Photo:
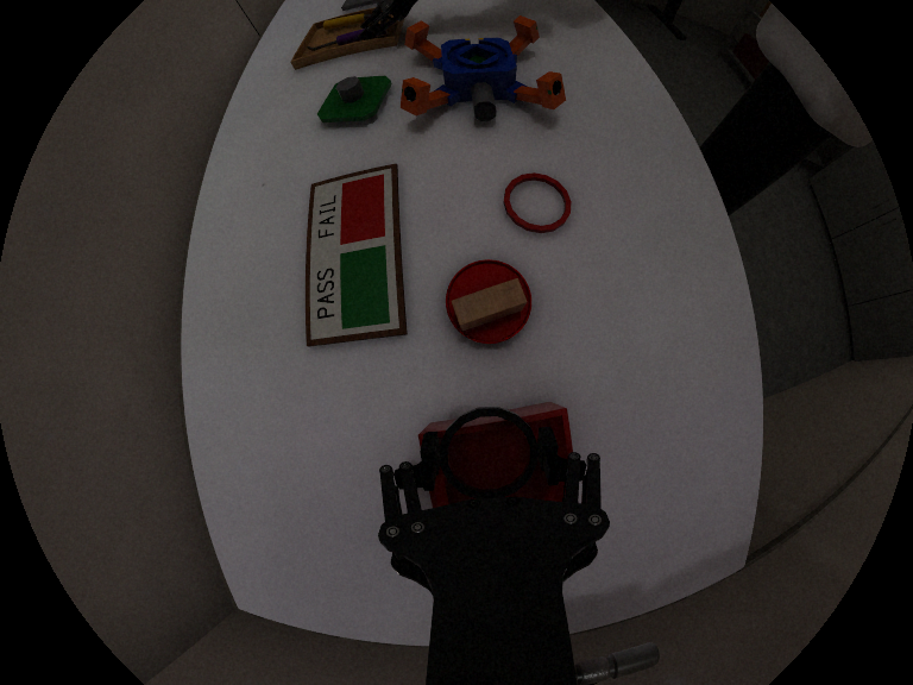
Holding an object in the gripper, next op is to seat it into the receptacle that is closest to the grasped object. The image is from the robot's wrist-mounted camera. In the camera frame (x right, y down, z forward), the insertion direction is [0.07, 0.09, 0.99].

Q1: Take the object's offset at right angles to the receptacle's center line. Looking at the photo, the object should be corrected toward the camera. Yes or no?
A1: No

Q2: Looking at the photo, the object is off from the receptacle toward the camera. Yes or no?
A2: Yes

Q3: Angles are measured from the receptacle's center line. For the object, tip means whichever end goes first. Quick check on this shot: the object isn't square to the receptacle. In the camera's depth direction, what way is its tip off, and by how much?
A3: Toward the camera, 4°

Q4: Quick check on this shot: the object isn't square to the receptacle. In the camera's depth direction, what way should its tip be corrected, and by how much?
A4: Away from the camera, 4°

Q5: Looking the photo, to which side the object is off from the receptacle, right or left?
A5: Left

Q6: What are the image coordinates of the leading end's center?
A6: [488, 453]

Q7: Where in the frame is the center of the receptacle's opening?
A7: [504, 493]

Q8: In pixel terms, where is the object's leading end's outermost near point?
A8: [480, 406]

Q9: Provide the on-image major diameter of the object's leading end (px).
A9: 97 px

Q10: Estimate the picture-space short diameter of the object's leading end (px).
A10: 89 px

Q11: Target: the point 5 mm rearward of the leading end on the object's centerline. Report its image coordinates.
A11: [489, 456]

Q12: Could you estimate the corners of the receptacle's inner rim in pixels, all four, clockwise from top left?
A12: [424, 439], [562, 414], [575, 535], [448, 557]

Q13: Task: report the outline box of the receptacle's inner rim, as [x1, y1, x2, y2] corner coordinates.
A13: [424, 414, 575, 557]

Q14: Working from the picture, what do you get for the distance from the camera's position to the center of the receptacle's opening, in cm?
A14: 20.4 cm

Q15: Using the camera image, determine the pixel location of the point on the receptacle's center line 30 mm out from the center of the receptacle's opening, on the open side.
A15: [508, 513]

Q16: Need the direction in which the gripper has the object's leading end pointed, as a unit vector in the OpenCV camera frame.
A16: [0.07, 0.02, 1.00]

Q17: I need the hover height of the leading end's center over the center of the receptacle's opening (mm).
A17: 6 mm

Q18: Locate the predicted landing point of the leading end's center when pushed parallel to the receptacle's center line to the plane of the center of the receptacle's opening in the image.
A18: [488, 451]
